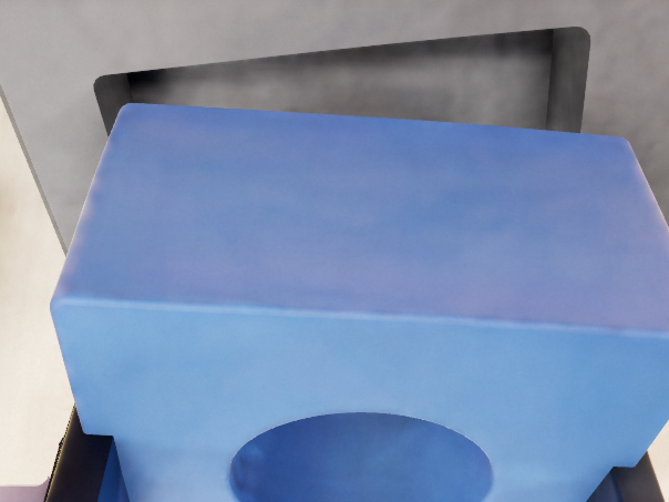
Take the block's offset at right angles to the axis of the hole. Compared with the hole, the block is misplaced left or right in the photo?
Left
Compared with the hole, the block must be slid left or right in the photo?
Right
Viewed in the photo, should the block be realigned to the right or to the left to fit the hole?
Right
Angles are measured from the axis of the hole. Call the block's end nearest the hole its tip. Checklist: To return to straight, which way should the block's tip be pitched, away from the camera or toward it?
The tip should be pitched 6° away from the camera.
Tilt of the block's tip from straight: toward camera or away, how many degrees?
Toward, 6°
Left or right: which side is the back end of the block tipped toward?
Left
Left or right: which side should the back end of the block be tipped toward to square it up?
Right
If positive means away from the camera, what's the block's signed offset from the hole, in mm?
+1.6 mm
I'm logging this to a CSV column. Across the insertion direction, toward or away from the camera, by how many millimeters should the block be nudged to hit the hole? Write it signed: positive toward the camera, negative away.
1.6
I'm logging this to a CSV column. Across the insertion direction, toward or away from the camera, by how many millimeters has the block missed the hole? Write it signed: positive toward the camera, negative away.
-1.6
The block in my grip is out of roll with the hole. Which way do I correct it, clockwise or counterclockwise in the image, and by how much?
Counterclockwise, by 9°.
